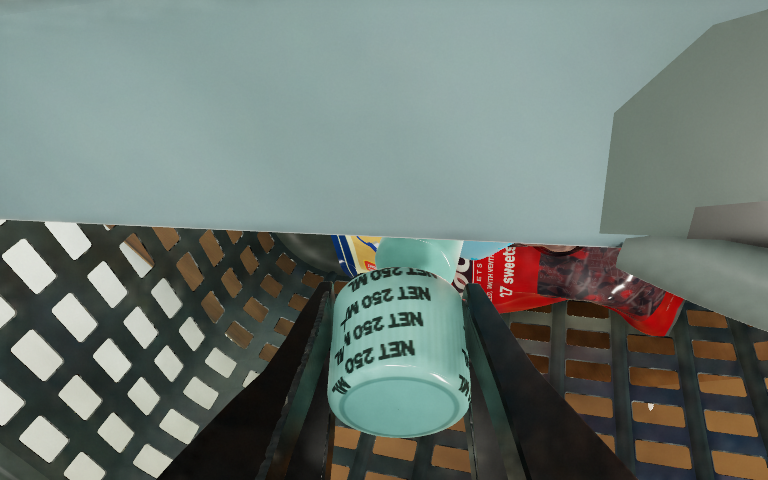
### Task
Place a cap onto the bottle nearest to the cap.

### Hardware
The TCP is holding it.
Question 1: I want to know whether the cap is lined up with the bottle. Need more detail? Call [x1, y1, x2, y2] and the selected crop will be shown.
[290, 120, 640, 470]
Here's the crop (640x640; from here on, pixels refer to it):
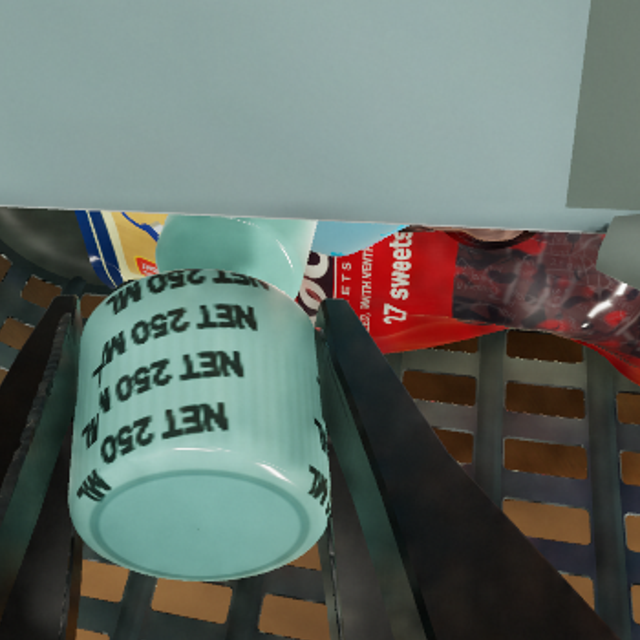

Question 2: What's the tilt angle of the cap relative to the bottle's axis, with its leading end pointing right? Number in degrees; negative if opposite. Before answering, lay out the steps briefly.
Leading end at [198, 343]
20 mm back along its center line: [199, 467]
If it were straight, that would be at [160, 462]
The difference has a component of 38.4 px right
At about 7.96 px/mm, that's 38.4 / 7.96 = 4.8 mm
Its rear end leans asin(4.8 / 20) = 14° that way, so its leading end points left
=> -14

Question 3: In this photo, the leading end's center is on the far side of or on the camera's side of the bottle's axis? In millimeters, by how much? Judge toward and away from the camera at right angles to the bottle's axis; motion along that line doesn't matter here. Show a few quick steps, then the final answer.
Leading end at [198, 343], bottle at [225, 273]
Gap along the axis ≈ 18.9 mm
Pushed straight on, it lands at [228, 252]
Its miss has a component of 20.9 px towards the camera
Scale that way ≈ 4.34 px/mm
Offset = 20.9 / 4.34 = 4.8 mm
=> camera's side, 4.8 mm
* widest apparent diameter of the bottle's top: 150 px
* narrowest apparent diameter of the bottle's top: 102 px
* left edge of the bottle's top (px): [154, 250]
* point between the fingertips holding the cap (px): [198, 332]
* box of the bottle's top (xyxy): [153, 217, 299, 324]
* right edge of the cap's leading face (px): [311, 358]
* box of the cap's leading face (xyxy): [82, 261, 315, 411]
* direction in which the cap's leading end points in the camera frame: [0.02, -0.68, 0.73]
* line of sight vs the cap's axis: 51°
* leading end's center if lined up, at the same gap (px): [196, 364]
